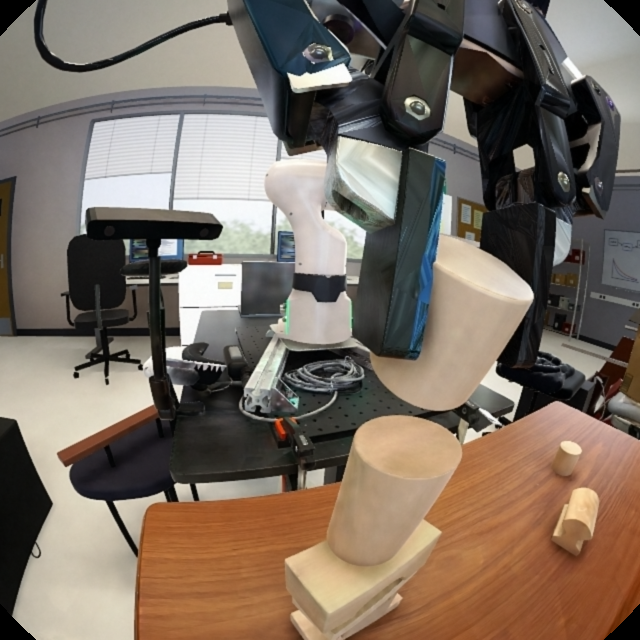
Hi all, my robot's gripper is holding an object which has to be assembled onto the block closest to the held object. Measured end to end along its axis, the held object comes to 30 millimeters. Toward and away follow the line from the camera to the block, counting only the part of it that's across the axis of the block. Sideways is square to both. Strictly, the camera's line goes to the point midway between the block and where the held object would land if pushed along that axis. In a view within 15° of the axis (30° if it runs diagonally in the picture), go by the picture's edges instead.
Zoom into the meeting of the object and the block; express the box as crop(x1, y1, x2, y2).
crop(280, 260, 600, 580)
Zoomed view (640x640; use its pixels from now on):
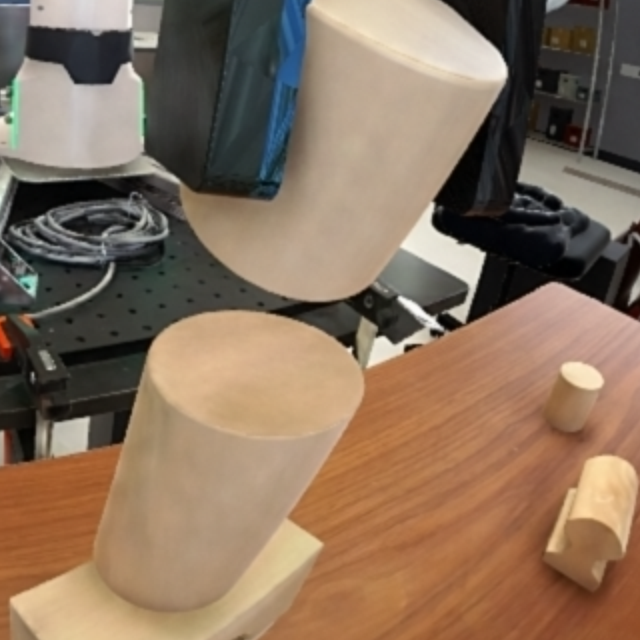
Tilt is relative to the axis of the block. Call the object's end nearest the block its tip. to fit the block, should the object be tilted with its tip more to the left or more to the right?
right
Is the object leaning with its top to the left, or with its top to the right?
Top to the right
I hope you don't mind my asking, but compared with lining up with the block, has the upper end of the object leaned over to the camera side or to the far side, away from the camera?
Camera side
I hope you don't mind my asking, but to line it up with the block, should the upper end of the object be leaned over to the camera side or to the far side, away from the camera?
Far side
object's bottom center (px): (285, 214)
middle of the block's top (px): (257, 362)
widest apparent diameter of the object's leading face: 221 px
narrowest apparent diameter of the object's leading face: 138 px
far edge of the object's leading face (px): (303, 156)
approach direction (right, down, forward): [-0.05, 0.98, 0.21]
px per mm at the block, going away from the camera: 3.9
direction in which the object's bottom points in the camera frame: [-0.19, 0.79, 0.58]
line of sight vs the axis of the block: 56.4 degrees
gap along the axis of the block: 22 mm
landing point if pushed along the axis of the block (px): (256, 360)
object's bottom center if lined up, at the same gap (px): (287, 216)
